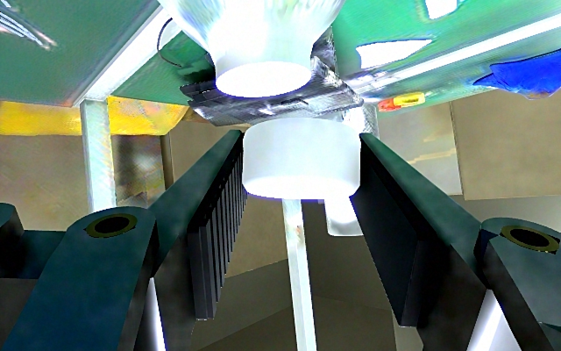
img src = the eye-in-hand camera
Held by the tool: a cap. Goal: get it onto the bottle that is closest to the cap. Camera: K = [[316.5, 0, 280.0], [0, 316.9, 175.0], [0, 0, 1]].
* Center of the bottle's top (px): (264, 81)
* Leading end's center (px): (301, 138)
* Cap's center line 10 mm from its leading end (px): (300, 169)
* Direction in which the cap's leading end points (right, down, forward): [0.03, -0.98, 0.19]
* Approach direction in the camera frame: [-0.11, -0.99, 0.06]
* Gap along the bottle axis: 19.4 mm
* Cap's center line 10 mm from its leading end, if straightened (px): (304, 170)
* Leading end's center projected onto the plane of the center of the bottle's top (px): (294, 77)
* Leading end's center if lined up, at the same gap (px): (270, 142)

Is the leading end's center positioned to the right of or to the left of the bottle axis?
Right

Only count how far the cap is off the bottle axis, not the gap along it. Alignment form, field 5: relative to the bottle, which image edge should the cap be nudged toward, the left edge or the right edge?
Left edge

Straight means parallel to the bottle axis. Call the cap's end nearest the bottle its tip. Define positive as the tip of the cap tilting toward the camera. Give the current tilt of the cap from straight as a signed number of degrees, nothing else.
-8

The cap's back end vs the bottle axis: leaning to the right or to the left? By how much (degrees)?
8° left
